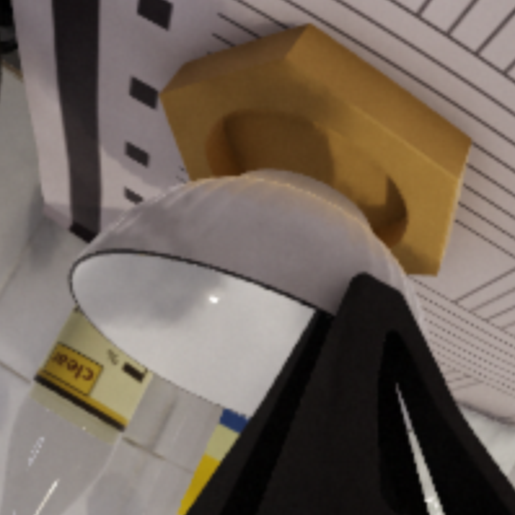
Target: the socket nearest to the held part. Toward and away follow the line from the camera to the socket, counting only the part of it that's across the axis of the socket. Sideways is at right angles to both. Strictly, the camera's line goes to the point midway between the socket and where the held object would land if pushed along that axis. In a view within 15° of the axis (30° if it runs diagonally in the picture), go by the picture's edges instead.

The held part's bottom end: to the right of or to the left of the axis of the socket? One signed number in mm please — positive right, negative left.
3.9
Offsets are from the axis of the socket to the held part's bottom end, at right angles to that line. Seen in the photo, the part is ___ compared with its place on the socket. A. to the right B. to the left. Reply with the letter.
A
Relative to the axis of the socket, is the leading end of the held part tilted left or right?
left
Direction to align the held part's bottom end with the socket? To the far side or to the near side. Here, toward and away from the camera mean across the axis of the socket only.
far side
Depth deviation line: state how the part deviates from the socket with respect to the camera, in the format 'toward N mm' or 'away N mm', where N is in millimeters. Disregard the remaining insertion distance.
toward 9.6 mm
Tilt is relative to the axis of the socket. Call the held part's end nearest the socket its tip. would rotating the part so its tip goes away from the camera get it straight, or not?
no
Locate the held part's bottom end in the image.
(297, 223)
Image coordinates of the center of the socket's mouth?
(302, 190)
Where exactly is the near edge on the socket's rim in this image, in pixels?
(333, 130)
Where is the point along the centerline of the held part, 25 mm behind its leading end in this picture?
(273, 283)
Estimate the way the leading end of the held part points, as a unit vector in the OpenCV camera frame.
[0.22, -0.76, 0.60]
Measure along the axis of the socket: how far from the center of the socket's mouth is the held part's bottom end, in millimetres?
18.3 mm
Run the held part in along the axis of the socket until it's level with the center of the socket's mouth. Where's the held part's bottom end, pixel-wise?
(317, 183)
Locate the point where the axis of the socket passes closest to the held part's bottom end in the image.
(281, 229)
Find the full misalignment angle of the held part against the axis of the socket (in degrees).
7
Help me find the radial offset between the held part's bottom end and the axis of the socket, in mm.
10.4
